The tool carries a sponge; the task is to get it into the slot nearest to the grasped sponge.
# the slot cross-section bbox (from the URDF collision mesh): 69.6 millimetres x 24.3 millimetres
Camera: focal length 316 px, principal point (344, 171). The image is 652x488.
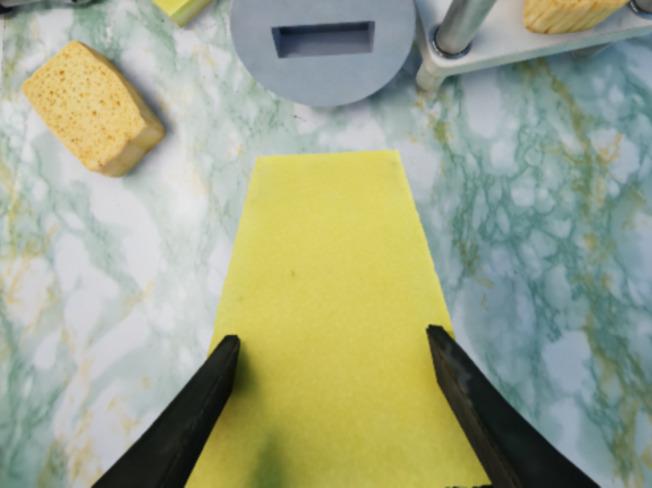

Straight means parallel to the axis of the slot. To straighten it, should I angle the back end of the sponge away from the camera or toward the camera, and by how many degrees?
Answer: Away from the camera, 13 degrees
